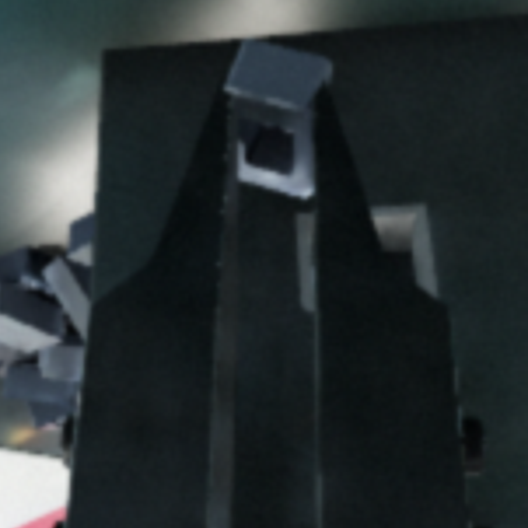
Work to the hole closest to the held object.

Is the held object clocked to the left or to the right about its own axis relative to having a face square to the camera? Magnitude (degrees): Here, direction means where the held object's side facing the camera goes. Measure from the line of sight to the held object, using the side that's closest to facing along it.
left, 20 degrees

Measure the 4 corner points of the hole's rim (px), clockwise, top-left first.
[308, 221], [414, 213], [425, 294], [313, 302]

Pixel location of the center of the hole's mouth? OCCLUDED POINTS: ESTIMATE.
[365, 257]

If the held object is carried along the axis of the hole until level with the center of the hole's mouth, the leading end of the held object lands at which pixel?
[289, 235]

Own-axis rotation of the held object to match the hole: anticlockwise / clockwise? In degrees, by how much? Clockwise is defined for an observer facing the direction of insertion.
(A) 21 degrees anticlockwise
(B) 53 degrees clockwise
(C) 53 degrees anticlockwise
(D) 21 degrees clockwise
A

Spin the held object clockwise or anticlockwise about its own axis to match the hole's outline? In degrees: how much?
anticlockwise, 21 degrees

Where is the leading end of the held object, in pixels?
[279, 165]

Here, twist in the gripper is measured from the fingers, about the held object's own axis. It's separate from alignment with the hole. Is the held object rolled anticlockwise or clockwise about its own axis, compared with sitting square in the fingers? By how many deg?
clockwise, 18 degrees

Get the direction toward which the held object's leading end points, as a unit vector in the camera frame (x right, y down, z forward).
[0.04, 0.57, 0.82]

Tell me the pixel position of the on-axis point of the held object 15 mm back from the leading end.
[277, 97]

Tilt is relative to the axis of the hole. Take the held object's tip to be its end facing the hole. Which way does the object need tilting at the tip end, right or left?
Right

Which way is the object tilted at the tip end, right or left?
Left

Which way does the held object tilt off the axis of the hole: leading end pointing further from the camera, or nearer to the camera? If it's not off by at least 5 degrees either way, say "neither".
neither

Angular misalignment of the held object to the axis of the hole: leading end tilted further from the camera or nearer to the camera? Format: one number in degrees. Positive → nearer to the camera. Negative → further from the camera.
1

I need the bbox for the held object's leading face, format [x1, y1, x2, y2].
[230, 130, 327, 201]

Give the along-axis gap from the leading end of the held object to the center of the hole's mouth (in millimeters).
19.7 mm

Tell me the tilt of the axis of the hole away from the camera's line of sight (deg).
25 degrees

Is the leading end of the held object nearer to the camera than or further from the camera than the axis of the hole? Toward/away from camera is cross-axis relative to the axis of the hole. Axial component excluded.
further

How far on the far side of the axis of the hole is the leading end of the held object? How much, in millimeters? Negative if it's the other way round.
4.3
